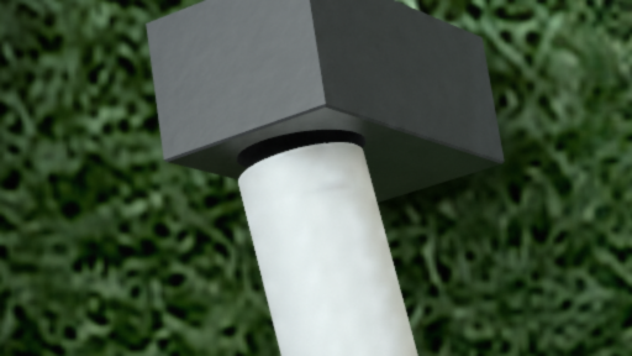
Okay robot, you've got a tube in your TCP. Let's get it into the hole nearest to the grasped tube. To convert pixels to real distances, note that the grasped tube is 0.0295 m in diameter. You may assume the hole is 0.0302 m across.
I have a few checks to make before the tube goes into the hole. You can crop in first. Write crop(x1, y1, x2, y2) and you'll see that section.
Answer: crop(180, 76, 460, 356)
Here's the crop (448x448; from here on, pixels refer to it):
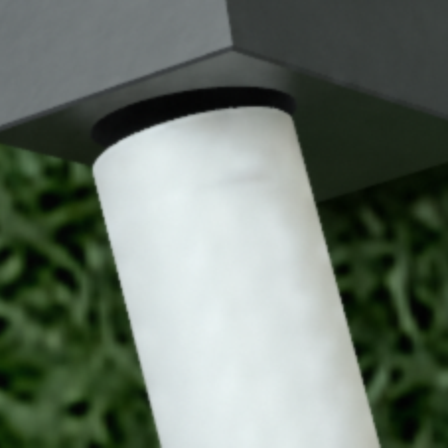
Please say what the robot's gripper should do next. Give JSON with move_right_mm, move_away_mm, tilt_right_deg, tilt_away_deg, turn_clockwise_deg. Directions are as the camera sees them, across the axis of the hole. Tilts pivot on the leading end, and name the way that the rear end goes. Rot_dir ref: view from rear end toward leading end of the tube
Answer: {"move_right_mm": 0.7, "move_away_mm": 2.6, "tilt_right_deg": -6, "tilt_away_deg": 0, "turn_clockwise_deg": 0}
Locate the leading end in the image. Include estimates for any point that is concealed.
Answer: x=192, y=143
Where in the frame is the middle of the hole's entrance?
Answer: x=193, y=120
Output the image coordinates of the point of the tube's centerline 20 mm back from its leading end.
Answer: x=226, y=275
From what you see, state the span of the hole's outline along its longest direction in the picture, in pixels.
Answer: 209
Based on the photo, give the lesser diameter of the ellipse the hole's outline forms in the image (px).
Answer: 59
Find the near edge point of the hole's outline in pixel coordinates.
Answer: x=189, y=90
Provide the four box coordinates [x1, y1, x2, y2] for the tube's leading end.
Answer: [91, 105, 292, 180]
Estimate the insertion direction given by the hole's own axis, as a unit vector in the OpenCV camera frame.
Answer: [-0.15, -0.95, 0.27]
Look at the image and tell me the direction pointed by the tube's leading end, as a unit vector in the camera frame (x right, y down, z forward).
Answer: [-0.24, -0.93, 0.26]
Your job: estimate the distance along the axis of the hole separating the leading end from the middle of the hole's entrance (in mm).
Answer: 4
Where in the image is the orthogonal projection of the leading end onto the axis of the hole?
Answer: x=197, y=148
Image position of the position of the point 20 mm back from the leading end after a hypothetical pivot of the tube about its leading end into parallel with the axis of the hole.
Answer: x=212, y=278
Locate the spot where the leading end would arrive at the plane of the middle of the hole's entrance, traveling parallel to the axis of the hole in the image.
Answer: x=187, y=115
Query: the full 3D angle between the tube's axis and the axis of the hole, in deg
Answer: 5.7
